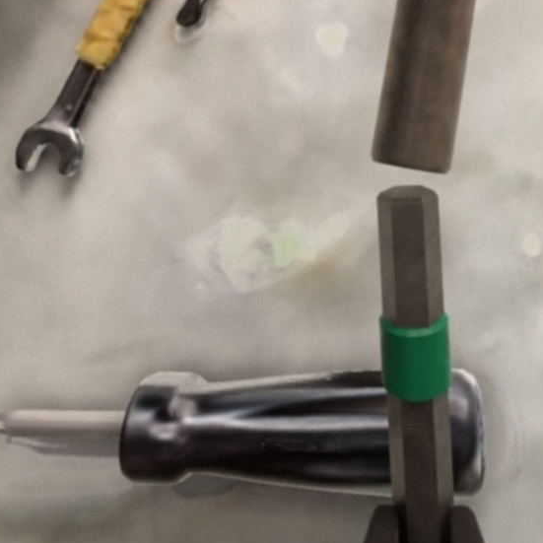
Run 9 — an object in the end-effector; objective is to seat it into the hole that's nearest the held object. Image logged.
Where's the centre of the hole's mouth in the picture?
[409, 167]
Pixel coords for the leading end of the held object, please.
[407, 191]
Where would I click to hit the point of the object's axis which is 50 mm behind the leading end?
[424, 526]
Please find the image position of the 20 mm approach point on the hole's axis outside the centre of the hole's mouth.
[387, 306]
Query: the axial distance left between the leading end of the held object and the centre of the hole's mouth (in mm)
3.5 mm
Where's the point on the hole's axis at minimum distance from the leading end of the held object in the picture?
[405, 191]
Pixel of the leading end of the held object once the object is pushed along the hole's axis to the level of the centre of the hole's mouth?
[410, 167]
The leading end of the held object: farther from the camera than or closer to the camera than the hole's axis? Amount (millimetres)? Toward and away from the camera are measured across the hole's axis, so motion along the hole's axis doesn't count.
Unclear from this view: somewhere between 11.0 mm closer and 5.0 mm farther. A closer look or another angle would help.
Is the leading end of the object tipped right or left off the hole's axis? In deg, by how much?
left, 12°
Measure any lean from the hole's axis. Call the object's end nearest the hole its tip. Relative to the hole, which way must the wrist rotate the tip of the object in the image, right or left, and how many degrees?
Right, 12 degrees
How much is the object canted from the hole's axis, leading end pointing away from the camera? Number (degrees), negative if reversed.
-11
